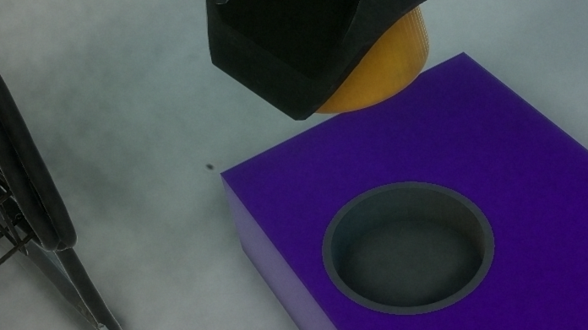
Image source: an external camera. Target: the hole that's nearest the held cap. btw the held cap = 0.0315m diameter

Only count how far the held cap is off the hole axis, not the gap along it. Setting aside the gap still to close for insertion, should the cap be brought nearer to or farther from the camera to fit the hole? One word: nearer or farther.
nearer

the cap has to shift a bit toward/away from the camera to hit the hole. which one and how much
toward, 15.4 mm

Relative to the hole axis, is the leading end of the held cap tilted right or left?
right

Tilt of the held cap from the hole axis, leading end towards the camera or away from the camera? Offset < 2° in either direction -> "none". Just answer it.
towards

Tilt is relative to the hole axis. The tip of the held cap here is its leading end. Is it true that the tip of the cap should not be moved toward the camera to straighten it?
Yes
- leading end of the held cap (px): [350, 63]
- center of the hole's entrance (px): [406, 243]
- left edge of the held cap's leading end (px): [272, 81]
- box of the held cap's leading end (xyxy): [272, 17, 430, 115]
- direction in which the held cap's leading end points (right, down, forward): [0.27, 0.75, 0.60]
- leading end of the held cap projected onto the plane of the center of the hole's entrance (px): [368, 194]
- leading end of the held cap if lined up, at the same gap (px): [393, 111]
